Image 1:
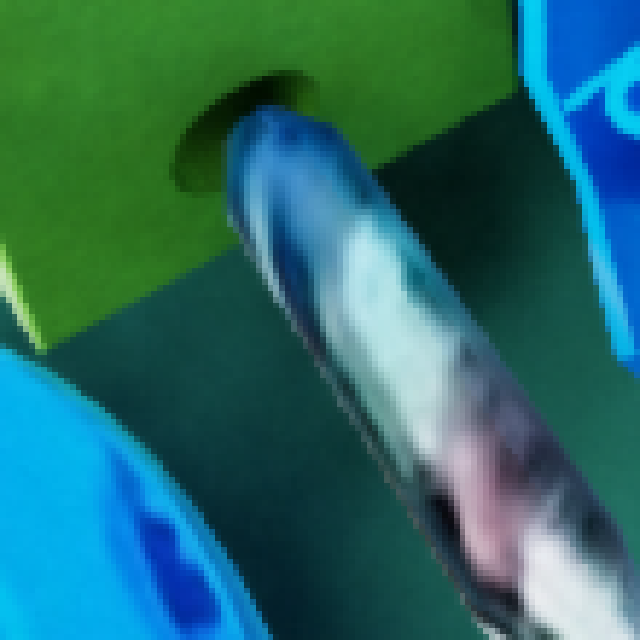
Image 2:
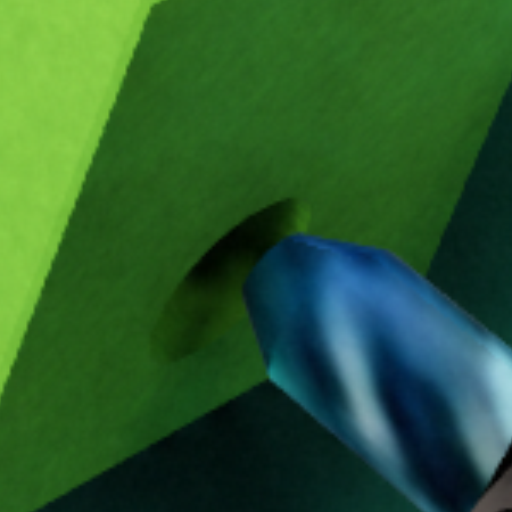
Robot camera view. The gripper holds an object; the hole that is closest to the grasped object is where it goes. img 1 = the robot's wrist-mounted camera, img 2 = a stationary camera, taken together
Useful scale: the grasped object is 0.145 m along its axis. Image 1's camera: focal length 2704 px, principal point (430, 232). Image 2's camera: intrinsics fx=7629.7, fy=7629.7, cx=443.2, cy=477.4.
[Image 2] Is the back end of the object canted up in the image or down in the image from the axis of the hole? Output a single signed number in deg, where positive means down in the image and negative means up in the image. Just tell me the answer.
-2

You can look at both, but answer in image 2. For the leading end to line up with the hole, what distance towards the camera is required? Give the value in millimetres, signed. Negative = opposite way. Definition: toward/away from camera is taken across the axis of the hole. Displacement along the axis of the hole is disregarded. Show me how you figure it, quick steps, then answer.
Image 2: leading end at (272, 265), hole at (229, 280)
Image 1: leading end at (254, 130), hole at (245, 133)
Let g be the gap along the axis, d the offset away from image 2's camera, and s the offset downward in image 2
s ≈ -2.7 mm
In image 2 it looks 1.5 mm out along the axis: 0.94 g + 0.35 d = 1.5
In image 1 it looks 0.8 mm across the axis (right is positive): 0.53 d - 0.85 s = 0.8
Solving: g = 2.6 mm, d = -2.8 mm
Answer: -2.8

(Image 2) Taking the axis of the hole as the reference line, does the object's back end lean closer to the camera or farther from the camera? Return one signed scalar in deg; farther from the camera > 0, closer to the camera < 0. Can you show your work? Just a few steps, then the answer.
If it were straight, the object would be seen about 70° from end-on
It's seen about 64° from end-on
Its back end leans 70 - 64 = 6° closer to the camera, so its leading end points farther from the camera
Answer: -6
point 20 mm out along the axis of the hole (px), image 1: (360, 299)
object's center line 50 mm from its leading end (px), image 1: (544, 566)
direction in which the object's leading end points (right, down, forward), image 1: [-0.47, -0.68, 0.56]
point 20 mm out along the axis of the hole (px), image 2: (432, 467)
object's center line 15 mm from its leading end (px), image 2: (425, 394)
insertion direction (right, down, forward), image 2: [-0.70, -0.64, 0.32]
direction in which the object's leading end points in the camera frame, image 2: [-0.70, -0.59, 0.41]
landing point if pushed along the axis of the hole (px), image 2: (246, 241)
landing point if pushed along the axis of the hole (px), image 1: (240, 108)
